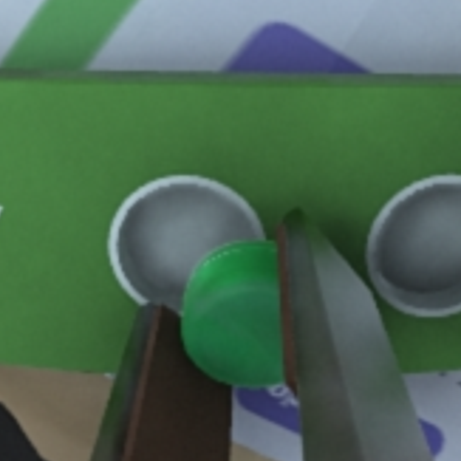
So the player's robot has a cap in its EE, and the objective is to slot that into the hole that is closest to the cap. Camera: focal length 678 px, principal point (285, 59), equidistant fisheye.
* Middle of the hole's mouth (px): (187, 251)
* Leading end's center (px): (253, 295)
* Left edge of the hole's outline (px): (117, 242)
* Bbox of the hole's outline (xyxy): [116, 184, 258, 313]
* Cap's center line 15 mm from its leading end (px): (255, 339)
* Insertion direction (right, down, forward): [-0.05, -0.10, 0.99]
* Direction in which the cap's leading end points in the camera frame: [-0.06, -0.28, 0.96]
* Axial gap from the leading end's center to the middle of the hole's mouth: 3.4 mm
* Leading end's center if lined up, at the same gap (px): (185, 257)
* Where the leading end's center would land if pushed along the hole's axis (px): (253, 288)

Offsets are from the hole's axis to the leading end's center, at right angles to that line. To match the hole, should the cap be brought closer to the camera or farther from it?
Closer

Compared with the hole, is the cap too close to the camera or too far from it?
Too far

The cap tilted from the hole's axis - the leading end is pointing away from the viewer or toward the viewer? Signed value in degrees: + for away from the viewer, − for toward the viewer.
-10.4
